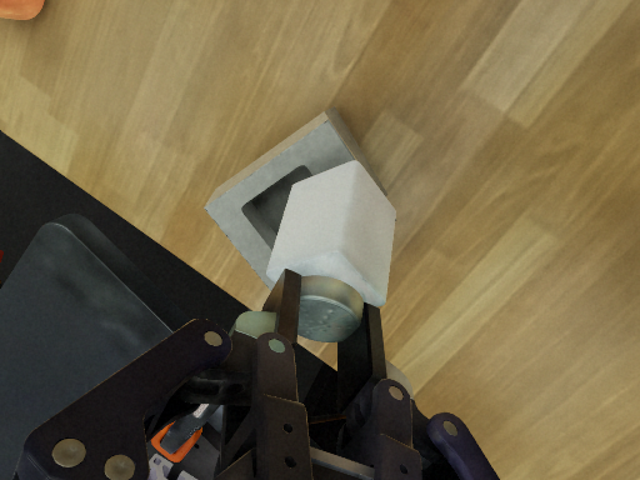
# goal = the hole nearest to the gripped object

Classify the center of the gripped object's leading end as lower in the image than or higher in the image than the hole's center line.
higher
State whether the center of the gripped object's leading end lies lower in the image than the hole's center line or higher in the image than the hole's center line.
higher
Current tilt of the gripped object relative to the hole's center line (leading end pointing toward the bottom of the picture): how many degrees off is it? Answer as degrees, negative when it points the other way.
-31
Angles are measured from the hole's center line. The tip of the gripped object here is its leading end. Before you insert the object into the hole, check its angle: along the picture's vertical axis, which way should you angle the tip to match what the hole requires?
Down
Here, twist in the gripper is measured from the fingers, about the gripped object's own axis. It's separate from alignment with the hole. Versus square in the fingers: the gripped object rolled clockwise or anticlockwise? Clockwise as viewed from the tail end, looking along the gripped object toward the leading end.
clockwise
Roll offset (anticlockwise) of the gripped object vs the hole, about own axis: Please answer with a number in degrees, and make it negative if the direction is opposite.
-2
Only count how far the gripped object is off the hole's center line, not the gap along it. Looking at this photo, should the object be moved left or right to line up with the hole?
It should be moved left.
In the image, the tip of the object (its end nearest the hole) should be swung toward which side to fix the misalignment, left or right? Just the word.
left
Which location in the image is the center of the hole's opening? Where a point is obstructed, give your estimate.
[294, 217]
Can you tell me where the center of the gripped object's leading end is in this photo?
[344, 197]
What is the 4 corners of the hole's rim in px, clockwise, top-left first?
[238, 208], [303, 162], [349, 226], [286, 268]
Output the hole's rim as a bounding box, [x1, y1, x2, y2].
[238, 162, 349, 268]
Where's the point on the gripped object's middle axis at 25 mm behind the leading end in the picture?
[336, 239]
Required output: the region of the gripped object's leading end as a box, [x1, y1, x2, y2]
[290, 156, 398, 232]
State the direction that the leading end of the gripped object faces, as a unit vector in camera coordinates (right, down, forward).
[0.18, -0.75, 0.63]
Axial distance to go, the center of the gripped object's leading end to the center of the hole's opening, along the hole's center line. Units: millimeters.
15 mm
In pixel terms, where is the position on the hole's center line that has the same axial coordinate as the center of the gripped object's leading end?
[294, 226]
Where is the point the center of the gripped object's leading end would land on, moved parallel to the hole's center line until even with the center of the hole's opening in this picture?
[342, 189]
